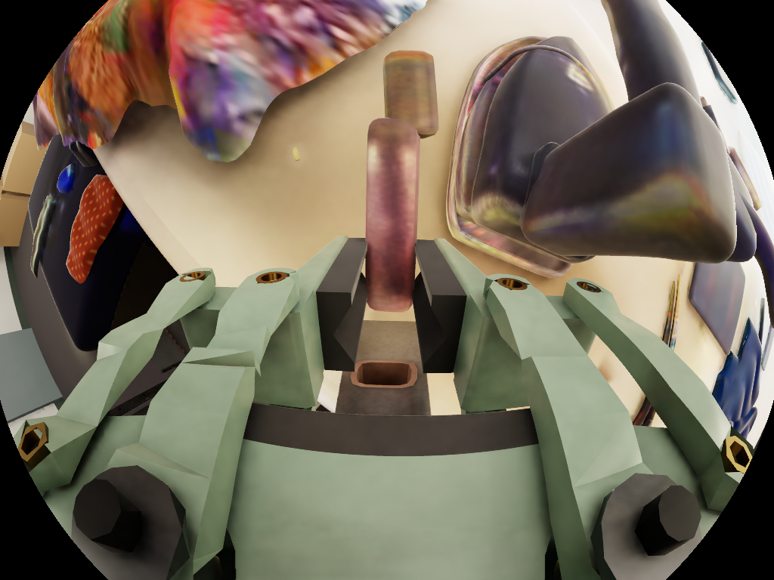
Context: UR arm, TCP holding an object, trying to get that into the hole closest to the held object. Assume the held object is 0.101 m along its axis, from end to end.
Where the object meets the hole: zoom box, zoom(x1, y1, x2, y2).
zoom(250, 90, 610, 450)
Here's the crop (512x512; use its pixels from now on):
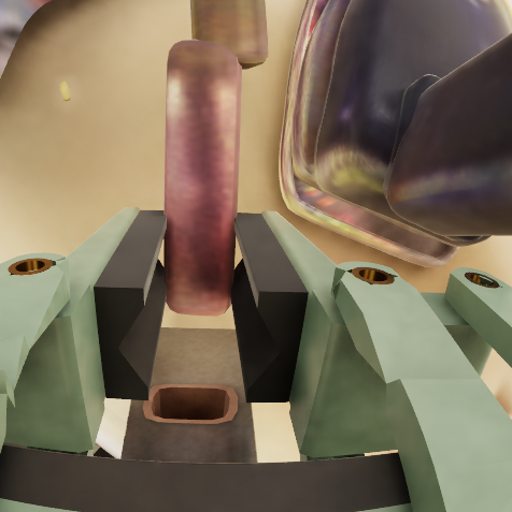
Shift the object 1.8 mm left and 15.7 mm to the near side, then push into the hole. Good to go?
Not yet. Tilt the object's back end 13.6 degrees to the near side, pivoting on its leading end. Then make that move, and push it straight in.
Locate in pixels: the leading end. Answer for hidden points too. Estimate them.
[199, 313]
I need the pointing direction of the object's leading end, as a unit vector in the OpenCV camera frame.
[-0.01, 0.95, 0.32]
